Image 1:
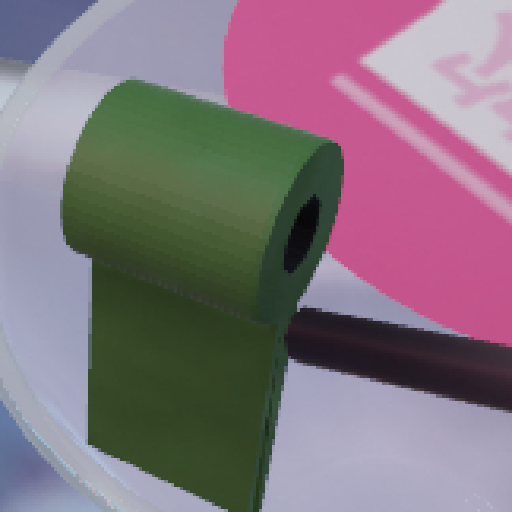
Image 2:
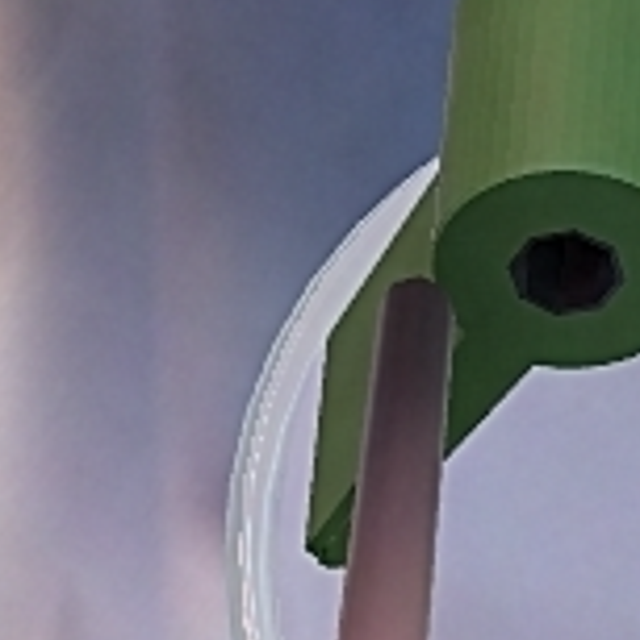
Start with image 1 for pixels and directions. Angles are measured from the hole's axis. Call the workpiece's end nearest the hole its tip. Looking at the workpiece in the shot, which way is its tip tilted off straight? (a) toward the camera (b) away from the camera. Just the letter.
b

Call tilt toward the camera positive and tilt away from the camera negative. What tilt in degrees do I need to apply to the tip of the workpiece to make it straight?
+17°

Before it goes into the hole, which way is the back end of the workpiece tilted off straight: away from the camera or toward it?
The back end is tilted 17° toward the camera.

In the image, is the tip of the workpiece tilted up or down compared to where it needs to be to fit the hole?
down

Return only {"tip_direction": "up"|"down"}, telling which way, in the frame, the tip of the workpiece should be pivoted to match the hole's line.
{"tip_direction": "up"}

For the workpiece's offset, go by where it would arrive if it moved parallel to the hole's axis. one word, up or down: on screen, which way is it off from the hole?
down

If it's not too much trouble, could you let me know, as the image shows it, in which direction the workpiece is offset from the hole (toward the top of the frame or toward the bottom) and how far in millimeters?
Toward the bottom of the frame, 8.0 mm

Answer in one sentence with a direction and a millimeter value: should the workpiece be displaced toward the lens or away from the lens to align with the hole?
It should be displaced 4.5 mm away from the lens.

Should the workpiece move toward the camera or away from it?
away

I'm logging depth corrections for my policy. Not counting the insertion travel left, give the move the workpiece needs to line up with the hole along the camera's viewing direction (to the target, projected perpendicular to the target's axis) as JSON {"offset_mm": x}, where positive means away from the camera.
{"offset_mm": 4.5}
